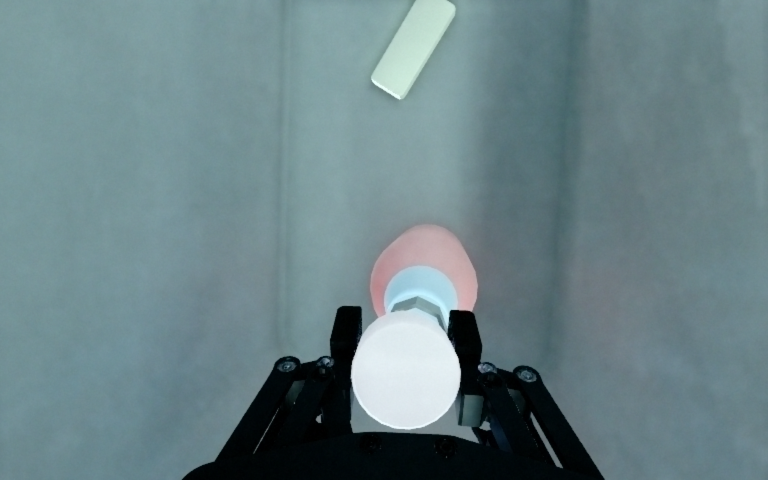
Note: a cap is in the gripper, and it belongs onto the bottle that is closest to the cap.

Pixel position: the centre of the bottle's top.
(414, 337)
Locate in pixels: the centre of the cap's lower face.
(404, 359)
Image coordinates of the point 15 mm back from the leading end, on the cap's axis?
(405, 374)
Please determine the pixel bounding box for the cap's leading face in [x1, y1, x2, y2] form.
[356, 310, 453, 407]
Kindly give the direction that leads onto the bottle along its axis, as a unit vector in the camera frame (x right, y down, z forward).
[0.12, -0.08, 0.99]
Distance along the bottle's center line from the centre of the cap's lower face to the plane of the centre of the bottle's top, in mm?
23.6 mm
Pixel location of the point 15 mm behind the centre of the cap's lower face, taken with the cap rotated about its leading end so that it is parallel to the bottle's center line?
(400, 378)
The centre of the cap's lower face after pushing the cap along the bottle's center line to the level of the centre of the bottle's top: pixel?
(409, 335)
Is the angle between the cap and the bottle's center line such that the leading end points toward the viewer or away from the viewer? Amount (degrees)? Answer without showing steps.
away, 6°
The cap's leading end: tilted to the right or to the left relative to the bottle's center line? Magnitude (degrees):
left, 4°
